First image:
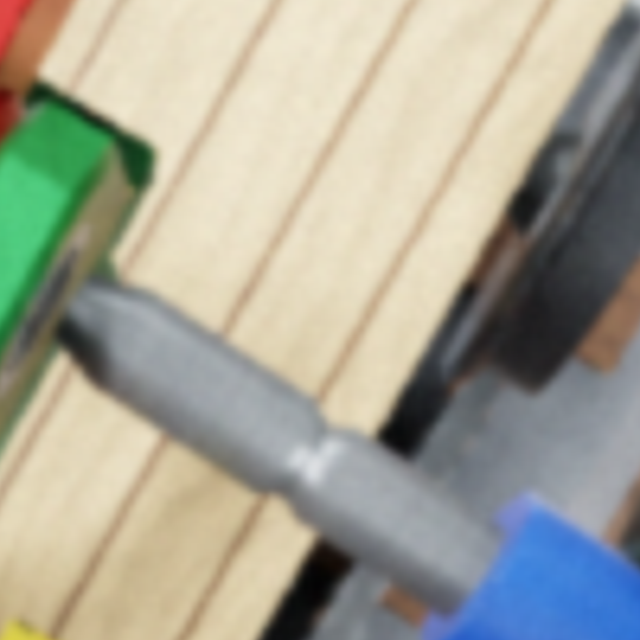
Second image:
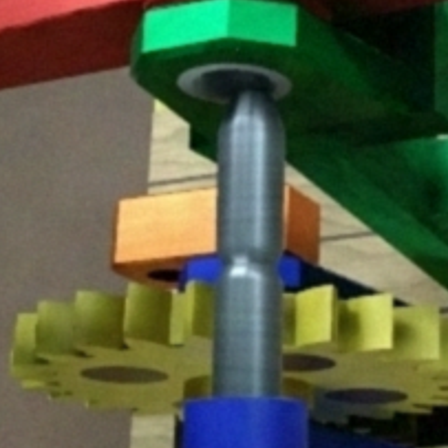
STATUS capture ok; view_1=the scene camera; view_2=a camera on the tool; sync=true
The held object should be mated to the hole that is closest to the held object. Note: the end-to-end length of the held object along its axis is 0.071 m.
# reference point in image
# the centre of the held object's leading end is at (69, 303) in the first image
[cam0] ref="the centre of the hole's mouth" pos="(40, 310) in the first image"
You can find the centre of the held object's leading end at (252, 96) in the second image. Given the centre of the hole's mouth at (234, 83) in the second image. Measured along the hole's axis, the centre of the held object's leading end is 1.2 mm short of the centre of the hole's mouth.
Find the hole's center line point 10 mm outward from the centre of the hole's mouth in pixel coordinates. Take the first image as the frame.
(179, 392)

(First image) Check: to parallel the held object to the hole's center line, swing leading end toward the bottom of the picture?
Yes

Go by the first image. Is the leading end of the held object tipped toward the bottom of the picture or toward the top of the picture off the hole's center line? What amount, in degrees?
Up, 3°

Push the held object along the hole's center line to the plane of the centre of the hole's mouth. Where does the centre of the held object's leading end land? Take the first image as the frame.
(52, 293)

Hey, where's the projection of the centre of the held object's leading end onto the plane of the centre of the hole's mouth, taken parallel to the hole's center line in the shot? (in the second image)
(252, 85)

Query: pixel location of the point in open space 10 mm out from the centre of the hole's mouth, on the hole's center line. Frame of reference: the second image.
(230, 174)

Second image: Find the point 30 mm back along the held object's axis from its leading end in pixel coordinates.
(247, 387)

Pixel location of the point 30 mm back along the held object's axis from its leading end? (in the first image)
(456, 561)

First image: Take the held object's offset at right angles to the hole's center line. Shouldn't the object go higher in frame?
No

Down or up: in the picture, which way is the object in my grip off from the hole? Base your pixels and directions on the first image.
up

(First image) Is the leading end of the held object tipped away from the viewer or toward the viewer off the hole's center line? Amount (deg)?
Toward, 5°

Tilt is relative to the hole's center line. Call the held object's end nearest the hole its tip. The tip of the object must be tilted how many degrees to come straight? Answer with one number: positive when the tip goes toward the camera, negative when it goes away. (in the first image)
-5°

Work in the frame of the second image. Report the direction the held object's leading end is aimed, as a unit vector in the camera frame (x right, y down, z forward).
[0.00, -0.96, 0.29]

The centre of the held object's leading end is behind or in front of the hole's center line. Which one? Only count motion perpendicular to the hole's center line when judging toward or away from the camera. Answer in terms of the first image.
Behind

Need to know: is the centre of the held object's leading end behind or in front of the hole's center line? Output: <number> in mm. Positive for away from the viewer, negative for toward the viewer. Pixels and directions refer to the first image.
1.5

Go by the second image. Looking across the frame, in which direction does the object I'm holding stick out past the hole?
To the right.

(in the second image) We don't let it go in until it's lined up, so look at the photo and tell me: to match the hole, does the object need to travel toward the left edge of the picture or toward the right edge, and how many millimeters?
Toward the left edge, 1.9 mm
